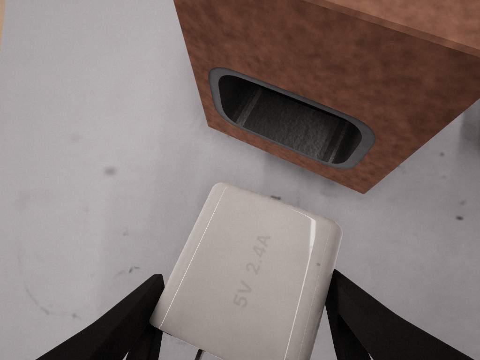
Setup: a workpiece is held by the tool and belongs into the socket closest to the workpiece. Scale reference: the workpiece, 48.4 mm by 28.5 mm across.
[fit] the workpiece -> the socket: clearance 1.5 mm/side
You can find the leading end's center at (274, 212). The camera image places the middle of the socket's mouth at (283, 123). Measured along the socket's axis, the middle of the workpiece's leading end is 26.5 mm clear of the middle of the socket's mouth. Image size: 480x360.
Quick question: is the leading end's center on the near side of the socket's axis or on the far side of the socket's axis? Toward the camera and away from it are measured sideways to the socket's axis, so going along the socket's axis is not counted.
far side

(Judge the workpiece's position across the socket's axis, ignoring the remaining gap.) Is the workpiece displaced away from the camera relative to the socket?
Yes

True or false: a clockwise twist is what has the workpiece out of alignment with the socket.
False

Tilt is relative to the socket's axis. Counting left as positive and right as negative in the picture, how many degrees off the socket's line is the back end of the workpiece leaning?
-5°

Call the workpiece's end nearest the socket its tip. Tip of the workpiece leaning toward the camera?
No

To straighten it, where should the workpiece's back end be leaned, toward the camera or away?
It should be leaned away from the camera.

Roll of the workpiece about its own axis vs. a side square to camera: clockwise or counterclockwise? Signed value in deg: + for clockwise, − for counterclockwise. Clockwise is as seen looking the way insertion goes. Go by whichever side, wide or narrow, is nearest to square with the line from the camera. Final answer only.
-2

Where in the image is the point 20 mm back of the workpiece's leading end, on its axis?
(256, 262)

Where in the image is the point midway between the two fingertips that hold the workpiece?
(244, 285)

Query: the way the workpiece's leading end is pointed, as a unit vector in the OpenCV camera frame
[0.37, -0.84, 0.40]

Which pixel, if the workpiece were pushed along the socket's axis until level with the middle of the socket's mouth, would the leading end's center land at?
(302, 154)
